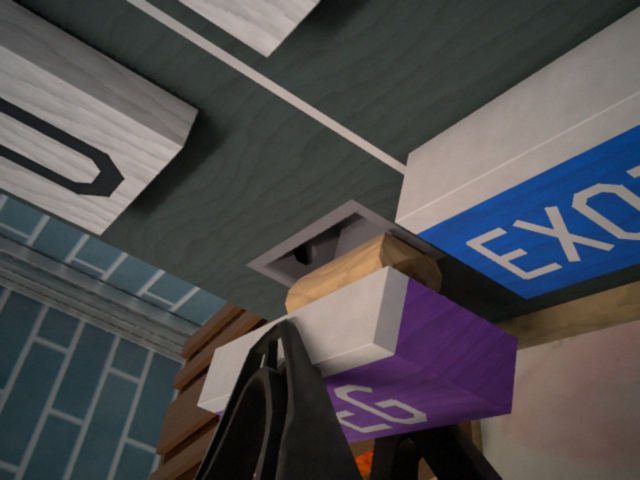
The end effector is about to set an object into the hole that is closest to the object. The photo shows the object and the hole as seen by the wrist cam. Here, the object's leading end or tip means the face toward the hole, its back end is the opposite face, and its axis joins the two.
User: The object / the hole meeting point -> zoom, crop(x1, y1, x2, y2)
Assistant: crop(200, 100, 540, 440)
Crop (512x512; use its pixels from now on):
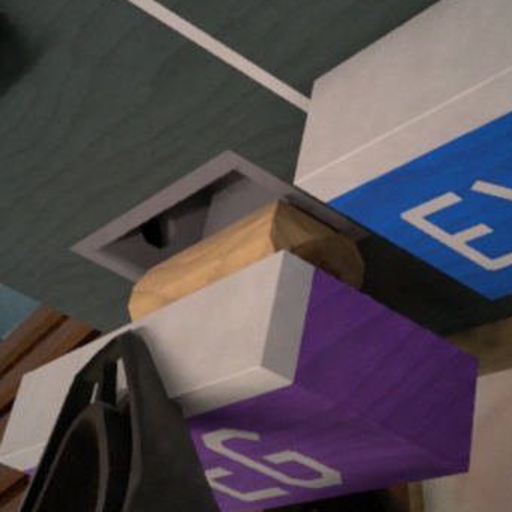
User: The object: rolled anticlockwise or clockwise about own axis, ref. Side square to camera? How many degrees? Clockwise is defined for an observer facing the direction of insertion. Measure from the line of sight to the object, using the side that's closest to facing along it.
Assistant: 31° clockwise
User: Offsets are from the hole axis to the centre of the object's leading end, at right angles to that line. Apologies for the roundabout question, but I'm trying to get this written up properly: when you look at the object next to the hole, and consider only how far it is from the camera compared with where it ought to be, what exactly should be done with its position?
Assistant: Move it farther from the camera
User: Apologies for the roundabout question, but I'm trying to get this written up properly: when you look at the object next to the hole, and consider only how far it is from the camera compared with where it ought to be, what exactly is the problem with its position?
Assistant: It's too close to the camera
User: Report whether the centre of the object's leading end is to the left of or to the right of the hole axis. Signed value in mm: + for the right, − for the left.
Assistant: +6.6
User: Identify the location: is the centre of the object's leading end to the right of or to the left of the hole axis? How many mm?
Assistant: 6.6 mm right
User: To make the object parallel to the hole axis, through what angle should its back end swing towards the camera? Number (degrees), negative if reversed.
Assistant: -1
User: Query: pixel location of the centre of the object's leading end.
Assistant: [245, 256]
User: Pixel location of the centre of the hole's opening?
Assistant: [208, 241]
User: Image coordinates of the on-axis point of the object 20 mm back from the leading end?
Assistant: [220, 367]
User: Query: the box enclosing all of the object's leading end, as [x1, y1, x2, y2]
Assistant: [144, 194, 361, 307]
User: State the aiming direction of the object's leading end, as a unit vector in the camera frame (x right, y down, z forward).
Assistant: [0.22, -0.83, 0.51]
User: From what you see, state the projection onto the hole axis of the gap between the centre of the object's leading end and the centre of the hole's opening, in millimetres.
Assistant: 2.2
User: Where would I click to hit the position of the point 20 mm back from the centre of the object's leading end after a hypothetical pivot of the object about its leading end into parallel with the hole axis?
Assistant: [220, 368]
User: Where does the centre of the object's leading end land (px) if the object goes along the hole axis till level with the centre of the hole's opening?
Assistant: [248, 245]
